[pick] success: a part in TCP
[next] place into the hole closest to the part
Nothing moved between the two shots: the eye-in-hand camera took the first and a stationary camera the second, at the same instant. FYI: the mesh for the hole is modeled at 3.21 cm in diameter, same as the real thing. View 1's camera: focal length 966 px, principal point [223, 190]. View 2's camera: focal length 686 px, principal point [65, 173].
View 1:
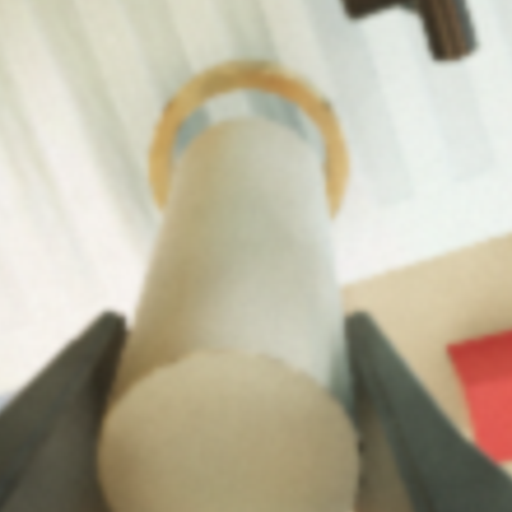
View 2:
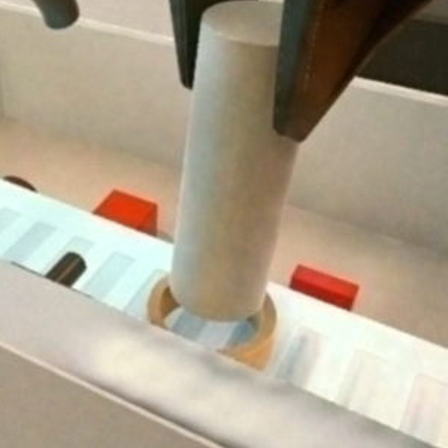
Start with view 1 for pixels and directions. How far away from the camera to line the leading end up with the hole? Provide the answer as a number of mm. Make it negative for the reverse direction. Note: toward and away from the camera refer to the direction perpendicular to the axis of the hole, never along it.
-1.8
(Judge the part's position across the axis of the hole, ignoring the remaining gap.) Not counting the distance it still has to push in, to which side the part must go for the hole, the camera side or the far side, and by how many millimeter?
To the camera side, 1.8 mm.
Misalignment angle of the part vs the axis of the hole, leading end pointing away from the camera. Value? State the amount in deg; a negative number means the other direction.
-4.2
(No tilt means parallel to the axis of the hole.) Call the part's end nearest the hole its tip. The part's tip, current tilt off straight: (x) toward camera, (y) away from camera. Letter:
x
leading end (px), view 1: [248, 188]
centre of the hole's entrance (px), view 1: [248, 169]
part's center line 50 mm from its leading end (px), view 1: [240, 307]
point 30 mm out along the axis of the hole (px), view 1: [246, 215]
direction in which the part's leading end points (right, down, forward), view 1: [0.05, -0.35, 0.94]
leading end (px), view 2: [216, 288]
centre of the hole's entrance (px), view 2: [211, 307]
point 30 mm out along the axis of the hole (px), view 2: [217, 236]
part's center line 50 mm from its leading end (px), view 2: [239, 153]
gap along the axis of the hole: 7.4 mm
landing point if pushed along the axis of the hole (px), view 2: [214, 305]
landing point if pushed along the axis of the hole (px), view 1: [249, 178]
